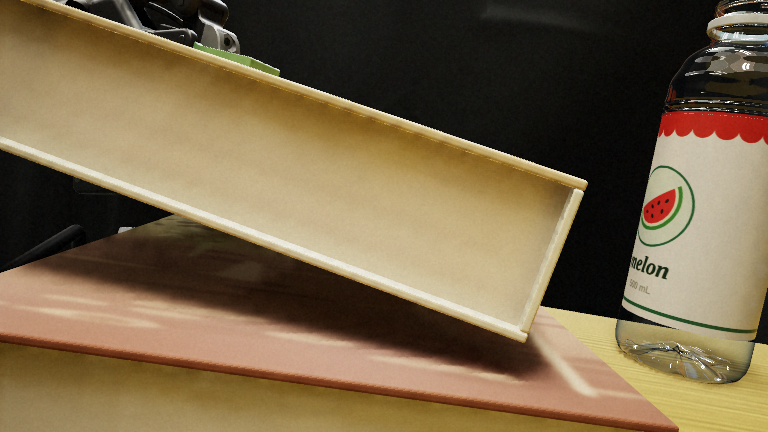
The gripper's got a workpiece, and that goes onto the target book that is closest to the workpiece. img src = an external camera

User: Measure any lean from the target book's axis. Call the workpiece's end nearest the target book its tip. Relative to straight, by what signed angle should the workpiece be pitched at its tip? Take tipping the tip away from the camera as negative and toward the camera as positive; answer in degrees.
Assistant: +3°

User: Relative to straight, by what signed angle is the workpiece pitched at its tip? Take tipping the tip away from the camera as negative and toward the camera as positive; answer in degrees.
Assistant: -3°

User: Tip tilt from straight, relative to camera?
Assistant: 3° away from the camera.

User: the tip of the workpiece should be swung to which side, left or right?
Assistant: right

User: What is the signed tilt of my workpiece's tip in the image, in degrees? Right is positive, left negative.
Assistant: -9°

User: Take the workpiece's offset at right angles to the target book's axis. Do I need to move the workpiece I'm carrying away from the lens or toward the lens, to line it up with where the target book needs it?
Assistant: I need to move it toward the lens.

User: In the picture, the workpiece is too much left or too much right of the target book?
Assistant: Too much left

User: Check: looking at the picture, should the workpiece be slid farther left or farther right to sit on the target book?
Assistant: Farther right

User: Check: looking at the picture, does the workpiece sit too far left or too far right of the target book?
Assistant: Too far left
